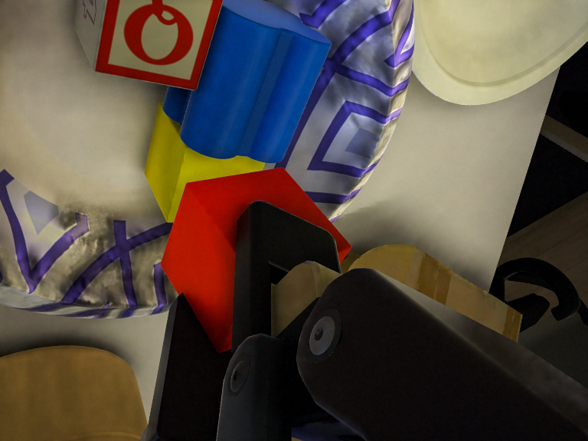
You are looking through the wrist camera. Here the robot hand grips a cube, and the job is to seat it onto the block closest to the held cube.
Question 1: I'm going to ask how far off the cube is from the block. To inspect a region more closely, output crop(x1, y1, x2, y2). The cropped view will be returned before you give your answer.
crop(50, 20, 350, 320)
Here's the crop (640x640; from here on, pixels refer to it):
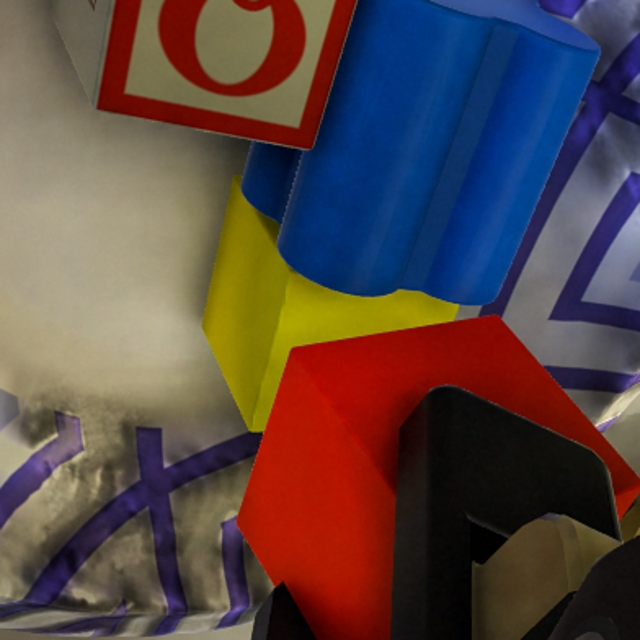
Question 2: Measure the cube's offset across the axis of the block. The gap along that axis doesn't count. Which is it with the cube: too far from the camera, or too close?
Too close to the camera, 17.4 mm.
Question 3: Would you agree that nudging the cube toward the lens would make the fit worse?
Yes
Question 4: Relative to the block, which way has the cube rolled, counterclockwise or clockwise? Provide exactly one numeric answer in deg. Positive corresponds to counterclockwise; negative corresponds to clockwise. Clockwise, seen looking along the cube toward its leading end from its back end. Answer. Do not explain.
3
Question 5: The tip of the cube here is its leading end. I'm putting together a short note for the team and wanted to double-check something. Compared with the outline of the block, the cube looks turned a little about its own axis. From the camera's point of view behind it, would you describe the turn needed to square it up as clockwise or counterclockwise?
Clockwise
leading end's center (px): (366, 417)
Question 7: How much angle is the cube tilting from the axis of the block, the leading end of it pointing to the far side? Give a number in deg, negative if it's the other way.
-13
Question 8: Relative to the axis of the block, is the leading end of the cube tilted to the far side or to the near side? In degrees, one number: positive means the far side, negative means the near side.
-13
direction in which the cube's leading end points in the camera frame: [-0.58, -0.70, 0.42]
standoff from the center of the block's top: 28.6 mm
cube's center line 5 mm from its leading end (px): (388, 446)
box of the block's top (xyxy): [248, 269, 470, 435]
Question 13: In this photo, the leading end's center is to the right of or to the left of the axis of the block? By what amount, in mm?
3.4 mm left
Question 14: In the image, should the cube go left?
No
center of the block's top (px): (359, 358)
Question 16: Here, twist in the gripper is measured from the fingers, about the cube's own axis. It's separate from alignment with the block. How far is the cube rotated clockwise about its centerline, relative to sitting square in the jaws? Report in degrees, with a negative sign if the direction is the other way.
-13
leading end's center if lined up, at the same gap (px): (436, 480)
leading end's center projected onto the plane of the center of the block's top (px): (290, 290)
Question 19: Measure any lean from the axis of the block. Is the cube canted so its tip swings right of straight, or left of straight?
Left
